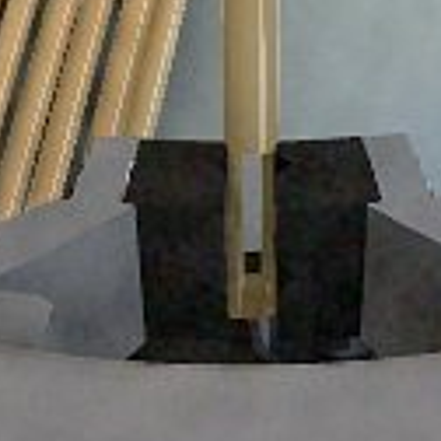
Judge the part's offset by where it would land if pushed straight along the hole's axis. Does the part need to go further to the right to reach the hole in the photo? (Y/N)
Y
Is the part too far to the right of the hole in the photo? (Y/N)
N
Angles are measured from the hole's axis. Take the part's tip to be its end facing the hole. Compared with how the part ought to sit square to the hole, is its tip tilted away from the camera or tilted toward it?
Toward it
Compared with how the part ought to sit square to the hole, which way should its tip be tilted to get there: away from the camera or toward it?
Away from the camera
